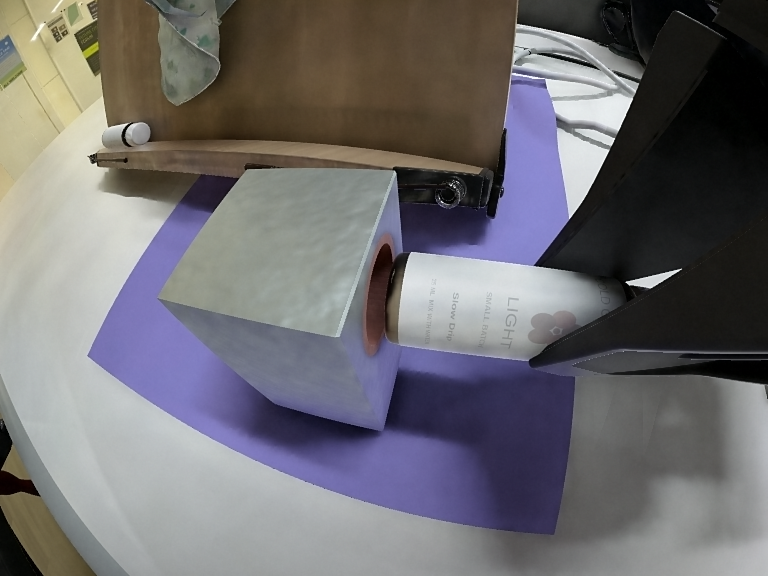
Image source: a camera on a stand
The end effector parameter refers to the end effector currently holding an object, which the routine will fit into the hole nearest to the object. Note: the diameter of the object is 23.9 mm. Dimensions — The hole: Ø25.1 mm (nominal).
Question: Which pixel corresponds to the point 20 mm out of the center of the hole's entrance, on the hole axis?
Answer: (463, 306)
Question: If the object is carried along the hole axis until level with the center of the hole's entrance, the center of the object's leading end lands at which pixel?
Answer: (385, 296)
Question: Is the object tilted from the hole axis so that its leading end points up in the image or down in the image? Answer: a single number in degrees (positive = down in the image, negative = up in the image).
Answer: +0.9
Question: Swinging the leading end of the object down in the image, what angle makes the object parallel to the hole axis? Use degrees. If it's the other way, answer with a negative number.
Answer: -0.9
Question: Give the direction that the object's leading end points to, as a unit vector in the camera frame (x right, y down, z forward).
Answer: [-0.97, -0.12, 0.19]
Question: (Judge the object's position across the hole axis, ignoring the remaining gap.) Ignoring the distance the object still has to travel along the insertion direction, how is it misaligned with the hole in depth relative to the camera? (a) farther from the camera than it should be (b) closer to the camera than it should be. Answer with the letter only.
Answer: a
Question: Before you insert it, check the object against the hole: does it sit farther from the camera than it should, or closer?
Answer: Farther
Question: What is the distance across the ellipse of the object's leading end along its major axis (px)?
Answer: 91
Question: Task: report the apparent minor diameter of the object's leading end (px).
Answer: 15
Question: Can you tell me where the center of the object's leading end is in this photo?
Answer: (392, 297)
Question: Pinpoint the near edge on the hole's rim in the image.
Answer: (368, 293)
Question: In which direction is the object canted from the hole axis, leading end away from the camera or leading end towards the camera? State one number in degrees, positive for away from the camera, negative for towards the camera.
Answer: -1.0
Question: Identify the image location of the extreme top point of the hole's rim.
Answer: (388, 243)
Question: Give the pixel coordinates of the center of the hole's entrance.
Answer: (381, 294)
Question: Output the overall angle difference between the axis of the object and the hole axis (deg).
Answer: 1.3
